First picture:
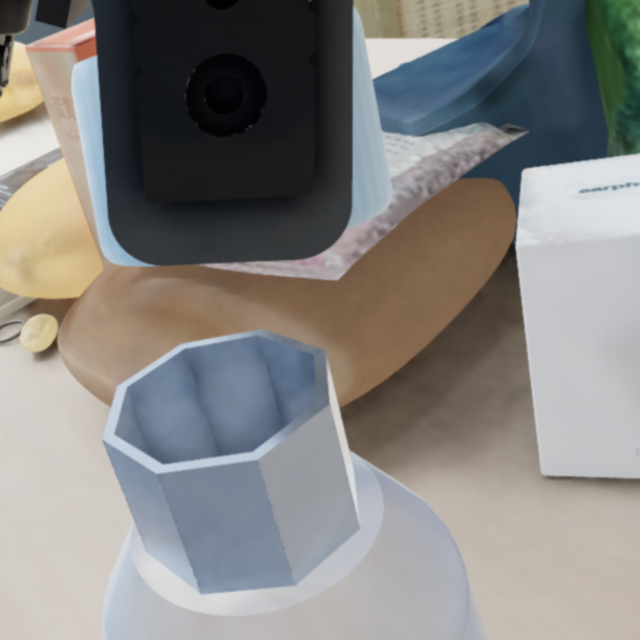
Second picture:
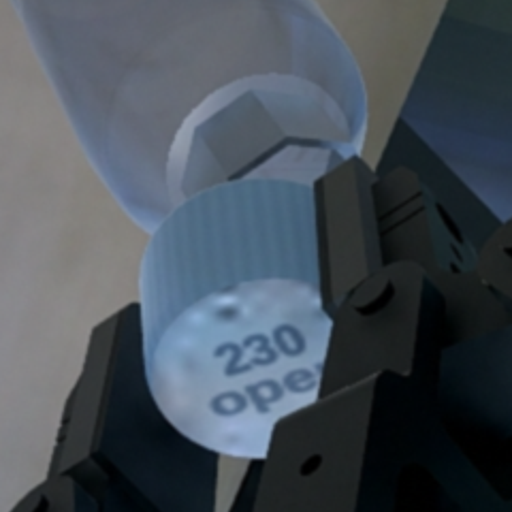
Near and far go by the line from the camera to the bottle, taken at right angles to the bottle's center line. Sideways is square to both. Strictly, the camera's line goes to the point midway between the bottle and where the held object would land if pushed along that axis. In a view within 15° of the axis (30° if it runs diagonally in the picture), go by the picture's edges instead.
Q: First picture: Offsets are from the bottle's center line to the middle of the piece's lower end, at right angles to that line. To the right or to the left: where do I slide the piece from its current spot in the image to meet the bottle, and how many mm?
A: To the left, 8.7 mm
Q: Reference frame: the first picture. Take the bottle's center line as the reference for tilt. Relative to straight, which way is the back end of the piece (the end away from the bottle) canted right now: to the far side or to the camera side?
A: Far side
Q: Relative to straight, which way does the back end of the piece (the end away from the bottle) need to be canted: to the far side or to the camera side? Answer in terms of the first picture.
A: Camera side
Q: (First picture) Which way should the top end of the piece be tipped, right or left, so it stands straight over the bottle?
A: It should be tipped left.
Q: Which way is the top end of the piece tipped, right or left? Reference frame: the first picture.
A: It's tipped right.
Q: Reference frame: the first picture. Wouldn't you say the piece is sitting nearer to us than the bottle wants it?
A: No
